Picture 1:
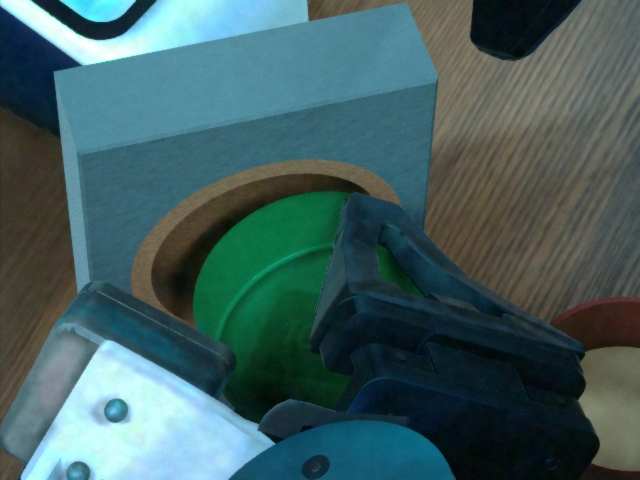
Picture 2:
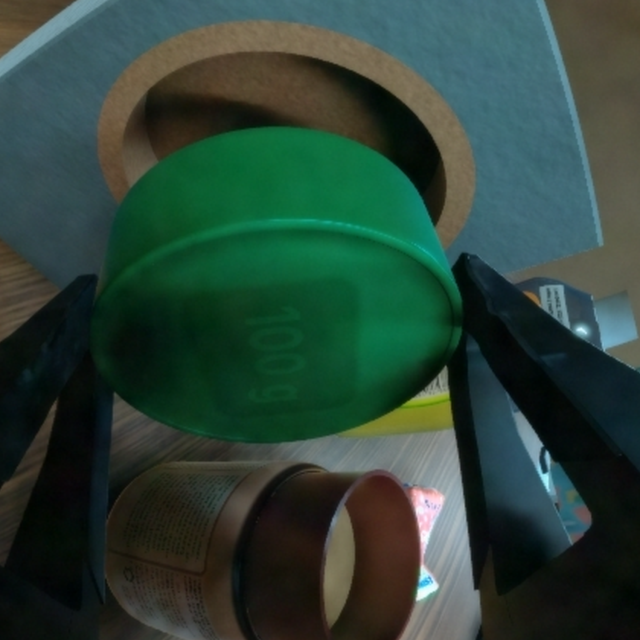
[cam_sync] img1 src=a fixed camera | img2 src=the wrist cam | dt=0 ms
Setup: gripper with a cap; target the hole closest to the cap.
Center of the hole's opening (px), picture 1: (268, 253)
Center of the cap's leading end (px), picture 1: (309, 289)
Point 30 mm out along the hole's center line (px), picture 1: (297, 337)
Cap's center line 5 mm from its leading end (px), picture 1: (313, 300)
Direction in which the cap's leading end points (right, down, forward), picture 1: [-0.25, -0.57, 0.79]
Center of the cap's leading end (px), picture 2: (271, 267)
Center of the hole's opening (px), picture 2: (278, 193)
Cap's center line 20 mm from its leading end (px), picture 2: (277, 345)
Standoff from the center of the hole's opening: 11.8 mm
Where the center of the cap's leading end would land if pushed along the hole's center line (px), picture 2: (280, 224)
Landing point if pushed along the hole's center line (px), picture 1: (297, 257)

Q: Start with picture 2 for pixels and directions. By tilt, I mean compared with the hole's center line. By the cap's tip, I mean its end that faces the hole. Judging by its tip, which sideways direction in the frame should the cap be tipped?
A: Right

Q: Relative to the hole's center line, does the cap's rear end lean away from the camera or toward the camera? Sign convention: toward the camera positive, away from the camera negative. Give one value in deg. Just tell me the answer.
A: 12

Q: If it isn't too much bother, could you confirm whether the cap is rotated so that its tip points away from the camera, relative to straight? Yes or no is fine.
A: Yes

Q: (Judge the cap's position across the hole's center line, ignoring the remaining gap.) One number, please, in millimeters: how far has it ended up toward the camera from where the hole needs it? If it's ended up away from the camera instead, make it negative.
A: -9.7 mm

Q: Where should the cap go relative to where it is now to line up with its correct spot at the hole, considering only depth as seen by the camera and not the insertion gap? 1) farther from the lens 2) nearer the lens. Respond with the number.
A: 2
